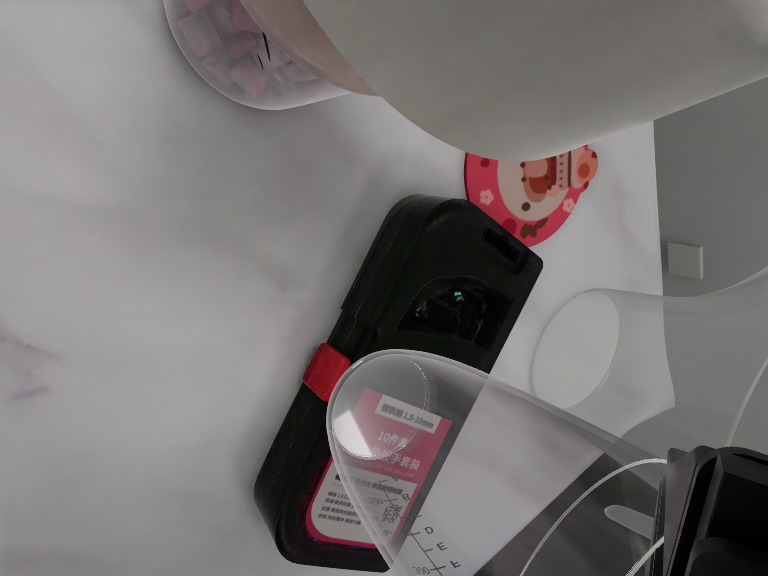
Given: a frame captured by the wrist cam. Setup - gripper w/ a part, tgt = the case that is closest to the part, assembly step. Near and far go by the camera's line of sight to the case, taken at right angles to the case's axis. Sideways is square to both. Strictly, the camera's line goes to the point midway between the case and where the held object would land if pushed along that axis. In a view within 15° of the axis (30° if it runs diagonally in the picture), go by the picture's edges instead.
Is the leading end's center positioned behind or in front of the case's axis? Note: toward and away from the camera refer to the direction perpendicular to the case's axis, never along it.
In front

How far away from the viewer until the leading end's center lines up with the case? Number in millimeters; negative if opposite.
21.1
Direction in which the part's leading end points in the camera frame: [-0.47, -0.20, 0.86]
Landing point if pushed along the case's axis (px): (375, 400)
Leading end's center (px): (379, 404)
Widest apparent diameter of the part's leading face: 119 px
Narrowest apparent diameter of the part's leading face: 93 px

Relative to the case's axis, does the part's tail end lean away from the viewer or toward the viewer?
Toward

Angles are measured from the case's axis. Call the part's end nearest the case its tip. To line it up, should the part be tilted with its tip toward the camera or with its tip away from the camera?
Tilt it 3.6° with its tip toward the camera.
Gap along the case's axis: 5.2 mm
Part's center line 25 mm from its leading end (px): (404, 426)
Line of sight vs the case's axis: 44.2°
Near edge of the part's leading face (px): (340, 374)
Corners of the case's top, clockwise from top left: (446, 179), (547, 261), (389, 574), (246, 564)
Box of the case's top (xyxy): [246, 179, 547, 574]
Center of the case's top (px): (414, 395)
